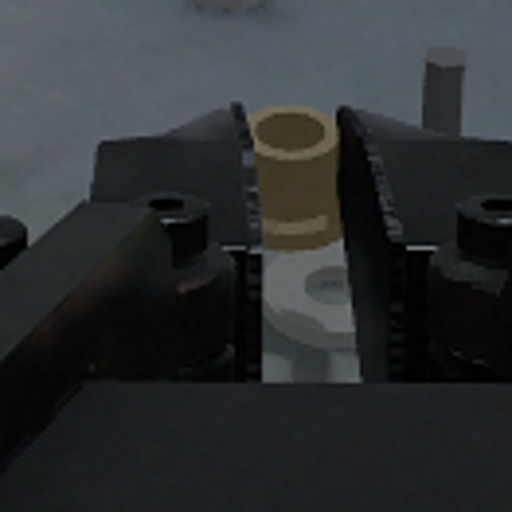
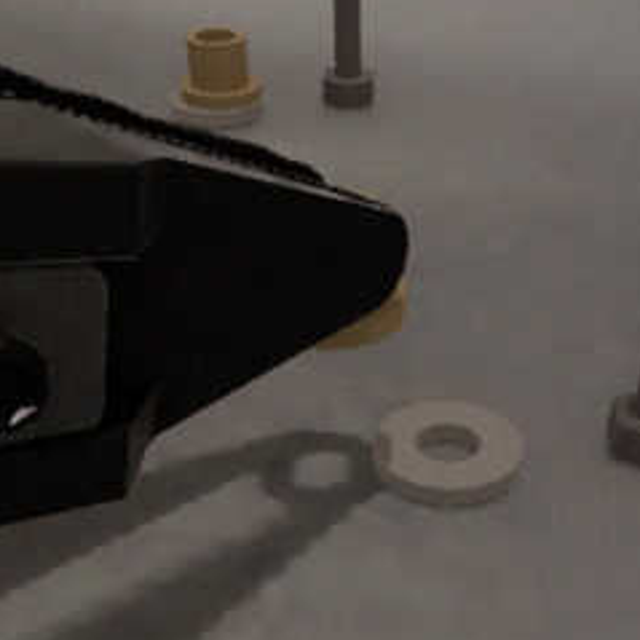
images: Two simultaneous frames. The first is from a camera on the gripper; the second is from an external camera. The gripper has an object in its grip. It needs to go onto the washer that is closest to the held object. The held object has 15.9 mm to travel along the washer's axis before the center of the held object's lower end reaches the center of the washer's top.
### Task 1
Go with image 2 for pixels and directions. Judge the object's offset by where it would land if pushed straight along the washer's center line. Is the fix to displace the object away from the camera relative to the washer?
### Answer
Yes
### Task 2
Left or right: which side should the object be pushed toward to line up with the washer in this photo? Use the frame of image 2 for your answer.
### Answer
right
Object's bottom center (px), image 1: [288, 210]
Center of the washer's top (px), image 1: [336, 286]
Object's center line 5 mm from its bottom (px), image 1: [289, 166]
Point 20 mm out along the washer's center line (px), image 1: [343, 120]
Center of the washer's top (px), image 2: [447, 442]
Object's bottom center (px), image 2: [332, 310]
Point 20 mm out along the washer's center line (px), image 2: [459, 256]
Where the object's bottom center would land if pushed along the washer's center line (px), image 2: [337, 455]
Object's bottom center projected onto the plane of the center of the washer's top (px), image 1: [283, 346]
